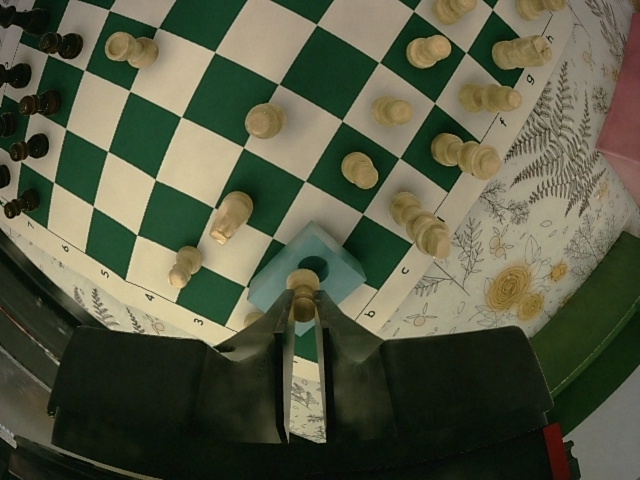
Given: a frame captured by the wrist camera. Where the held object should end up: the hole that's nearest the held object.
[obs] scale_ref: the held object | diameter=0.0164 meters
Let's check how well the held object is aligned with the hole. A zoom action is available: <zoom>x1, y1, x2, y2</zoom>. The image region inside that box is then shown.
<zoom>260, 240, 360, 340</zoom>
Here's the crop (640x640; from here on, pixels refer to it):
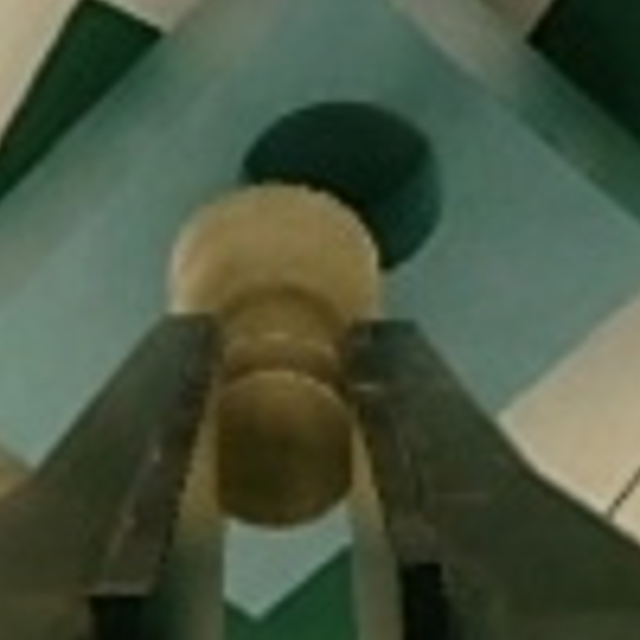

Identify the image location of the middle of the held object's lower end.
[274, 273]

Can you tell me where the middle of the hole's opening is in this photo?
[339, 195]

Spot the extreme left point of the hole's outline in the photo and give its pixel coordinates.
[234, 202]

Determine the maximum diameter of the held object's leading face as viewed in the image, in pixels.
208

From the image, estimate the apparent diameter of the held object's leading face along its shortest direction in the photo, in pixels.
176

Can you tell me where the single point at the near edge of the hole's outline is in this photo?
[334, 101]

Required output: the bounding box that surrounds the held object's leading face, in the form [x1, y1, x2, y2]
[170, 182, 378, 360]

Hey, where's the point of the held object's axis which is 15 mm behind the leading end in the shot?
[275, 380]

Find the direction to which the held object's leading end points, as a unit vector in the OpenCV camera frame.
[-0.06, -0.40, 0.92]

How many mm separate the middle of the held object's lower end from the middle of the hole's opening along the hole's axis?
7 mm

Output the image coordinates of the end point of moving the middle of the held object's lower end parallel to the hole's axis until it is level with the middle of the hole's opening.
[272, 228]

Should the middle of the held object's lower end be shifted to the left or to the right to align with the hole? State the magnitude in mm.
6 mm right

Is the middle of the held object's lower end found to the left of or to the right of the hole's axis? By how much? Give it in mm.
6 mm left

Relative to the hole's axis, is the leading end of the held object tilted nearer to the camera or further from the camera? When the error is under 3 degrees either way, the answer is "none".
none

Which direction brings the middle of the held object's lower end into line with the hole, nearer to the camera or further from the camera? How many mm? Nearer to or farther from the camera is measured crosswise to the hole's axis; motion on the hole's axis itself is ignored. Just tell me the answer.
3 mm nearer

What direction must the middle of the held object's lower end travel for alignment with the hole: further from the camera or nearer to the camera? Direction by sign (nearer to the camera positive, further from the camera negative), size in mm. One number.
3
